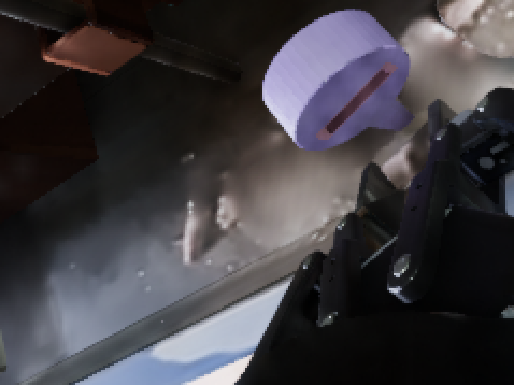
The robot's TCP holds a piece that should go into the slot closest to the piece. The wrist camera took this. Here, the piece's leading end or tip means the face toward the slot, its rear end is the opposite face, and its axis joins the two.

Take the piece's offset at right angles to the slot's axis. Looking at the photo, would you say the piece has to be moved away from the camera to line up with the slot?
No
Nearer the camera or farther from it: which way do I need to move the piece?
Nearer the camera.
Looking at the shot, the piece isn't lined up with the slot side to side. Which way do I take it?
Left
